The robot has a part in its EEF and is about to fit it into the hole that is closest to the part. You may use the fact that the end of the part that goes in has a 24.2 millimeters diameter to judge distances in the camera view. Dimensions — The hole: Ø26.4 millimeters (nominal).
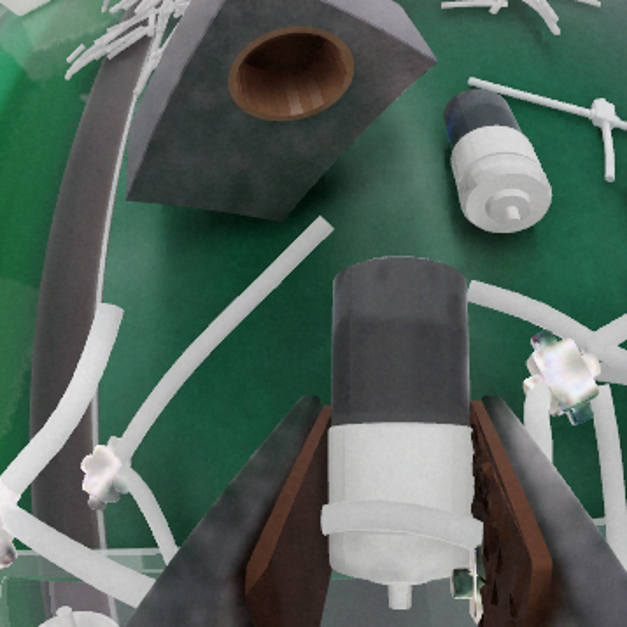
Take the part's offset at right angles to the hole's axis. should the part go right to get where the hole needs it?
no

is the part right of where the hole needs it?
yes

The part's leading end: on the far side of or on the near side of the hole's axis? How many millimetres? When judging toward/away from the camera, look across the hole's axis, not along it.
7 mm to the far side

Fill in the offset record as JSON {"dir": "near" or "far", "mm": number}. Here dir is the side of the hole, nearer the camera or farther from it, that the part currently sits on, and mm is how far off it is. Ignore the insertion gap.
{"dir": "far", "mm": 7}

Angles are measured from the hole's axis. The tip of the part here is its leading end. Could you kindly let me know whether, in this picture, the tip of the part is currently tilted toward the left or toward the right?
The tip is tilted toward the right.

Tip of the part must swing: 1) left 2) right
1

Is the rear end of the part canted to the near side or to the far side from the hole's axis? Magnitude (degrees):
6 deg to the far side

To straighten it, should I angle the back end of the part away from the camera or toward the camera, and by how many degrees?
Toward the camera, 6 degrees

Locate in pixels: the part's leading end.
[399, 273]

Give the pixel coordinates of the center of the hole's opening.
[291, 76]

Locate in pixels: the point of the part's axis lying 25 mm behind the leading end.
[400, 405]

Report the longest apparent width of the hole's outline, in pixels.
112

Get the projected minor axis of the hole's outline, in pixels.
80

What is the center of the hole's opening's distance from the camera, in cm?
12.6 cm

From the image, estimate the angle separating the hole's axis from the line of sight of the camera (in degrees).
34

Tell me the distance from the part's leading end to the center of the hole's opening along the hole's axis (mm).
61
